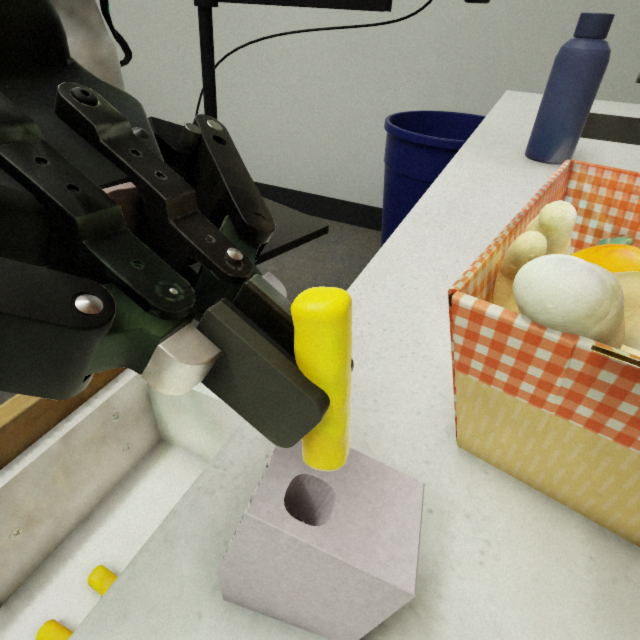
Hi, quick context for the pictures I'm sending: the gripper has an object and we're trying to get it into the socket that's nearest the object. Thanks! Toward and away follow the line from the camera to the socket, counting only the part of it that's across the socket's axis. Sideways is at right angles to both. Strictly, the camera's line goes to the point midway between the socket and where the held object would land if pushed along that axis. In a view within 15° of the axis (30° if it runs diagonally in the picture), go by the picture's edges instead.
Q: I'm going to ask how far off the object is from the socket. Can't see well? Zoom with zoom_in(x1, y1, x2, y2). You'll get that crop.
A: zoom_in(270, 300, 530, 560)
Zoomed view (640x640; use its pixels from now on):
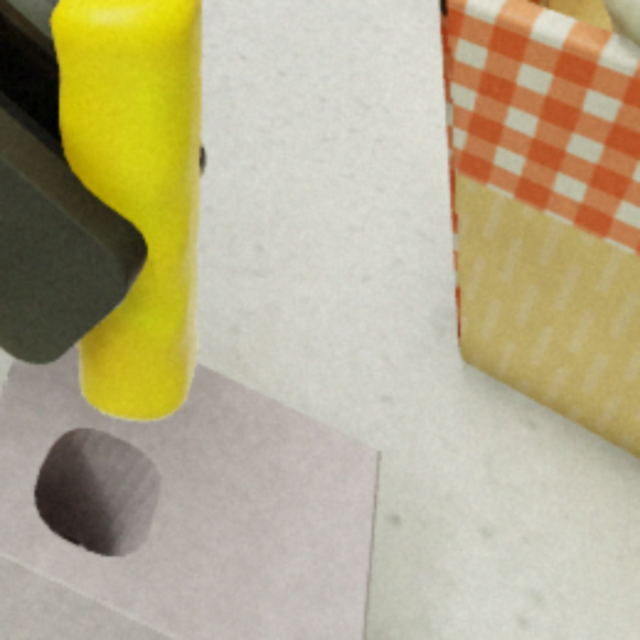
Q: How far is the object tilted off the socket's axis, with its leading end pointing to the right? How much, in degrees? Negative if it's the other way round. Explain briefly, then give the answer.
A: Leading end at (140, 387)
50 mm back along its center line: (127, 13)
If it were straight, that would be at (334, 76)
The difference has a component of 207.8 px to the left
At about 11.11 px/mm, that's 207.8 / 11.11 = 18.7 mm
Its back end leans asin(18.7 / 50) = 22° that way, so its leading end points to the right
So: +22
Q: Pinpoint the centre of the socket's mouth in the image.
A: (100, 490)
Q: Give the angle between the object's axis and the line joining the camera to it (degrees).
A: 41 deg
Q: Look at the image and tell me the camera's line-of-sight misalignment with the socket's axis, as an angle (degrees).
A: 33 deg
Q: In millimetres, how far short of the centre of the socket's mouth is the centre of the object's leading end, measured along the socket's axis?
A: 22.4 mm
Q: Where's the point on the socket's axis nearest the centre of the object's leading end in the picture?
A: (161, 396)
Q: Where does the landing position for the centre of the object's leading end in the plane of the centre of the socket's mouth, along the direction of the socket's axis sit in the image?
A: (81, 482)
